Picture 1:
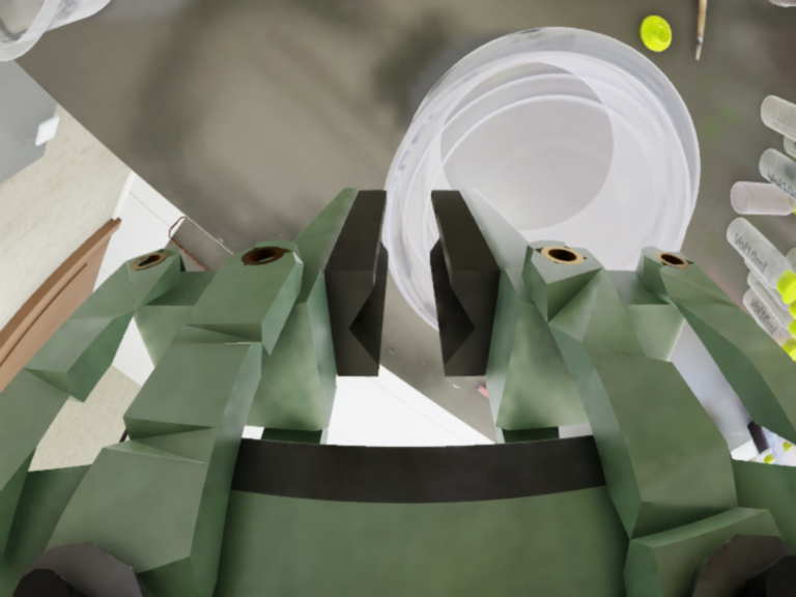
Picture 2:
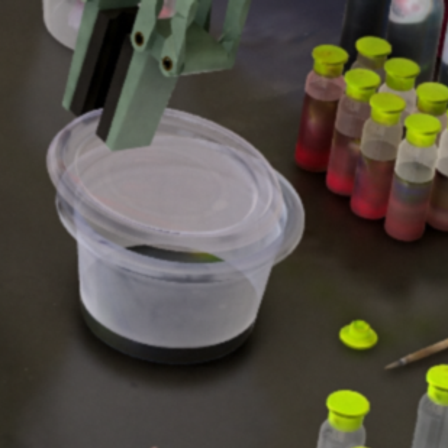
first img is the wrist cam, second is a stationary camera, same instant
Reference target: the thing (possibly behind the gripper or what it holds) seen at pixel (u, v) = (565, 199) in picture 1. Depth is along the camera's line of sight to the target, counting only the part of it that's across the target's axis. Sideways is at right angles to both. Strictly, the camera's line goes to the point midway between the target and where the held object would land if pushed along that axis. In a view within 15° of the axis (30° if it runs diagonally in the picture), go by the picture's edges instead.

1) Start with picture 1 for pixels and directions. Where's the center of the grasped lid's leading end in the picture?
(552, 225)
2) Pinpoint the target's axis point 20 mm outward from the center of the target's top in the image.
(586, 231)
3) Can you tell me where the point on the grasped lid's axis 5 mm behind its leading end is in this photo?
(558, 233)
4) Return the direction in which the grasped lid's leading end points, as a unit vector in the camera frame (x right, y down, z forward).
[0.00, -0.58, 0.82]
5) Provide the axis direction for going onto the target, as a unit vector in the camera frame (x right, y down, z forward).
[0.08, -0.64, 0.77]
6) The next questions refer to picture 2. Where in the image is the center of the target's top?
(181, 202)
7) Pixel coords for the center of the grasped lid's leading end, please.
(165, 181)
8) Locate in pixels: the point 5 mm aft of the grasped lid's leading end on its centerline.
(167, 172)
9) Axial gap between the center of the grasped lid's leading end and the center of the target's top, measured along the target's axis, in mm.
8.4 mm
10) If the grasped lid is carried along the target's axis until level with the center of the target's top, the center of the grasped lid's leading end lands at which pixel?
(163, 198)
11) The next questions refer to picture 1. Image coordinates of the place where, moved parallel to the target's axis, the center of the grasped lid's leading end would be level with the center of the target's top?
(545, 213)
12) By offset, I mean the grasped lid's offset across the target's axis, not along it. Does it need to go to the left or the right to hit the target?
right
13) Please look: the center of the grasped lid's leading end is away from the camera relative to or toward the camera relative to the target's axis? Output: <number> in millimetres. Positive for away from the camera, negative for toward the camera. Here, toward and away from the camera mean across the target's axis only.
+0.5
